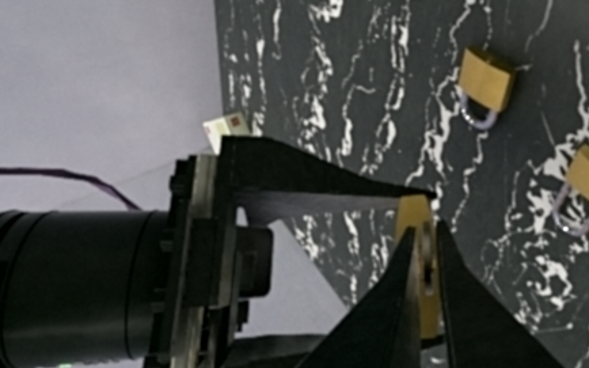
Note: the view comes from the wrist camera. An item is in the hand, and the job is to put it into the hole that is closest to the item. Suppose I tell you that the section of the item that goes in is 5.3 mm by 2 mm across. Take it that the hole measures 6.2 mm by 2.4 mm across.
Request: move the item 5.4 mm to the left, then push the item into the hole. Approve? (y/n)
Yes. It's already straight, so go ahead.
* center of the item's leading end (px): [432, 261]
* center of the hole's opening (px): [417, 263]
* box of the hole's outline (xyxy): [413, 253, 421, 273]
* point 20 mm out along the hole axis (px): [412, 260]
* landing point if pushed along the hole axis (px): [432, 262]
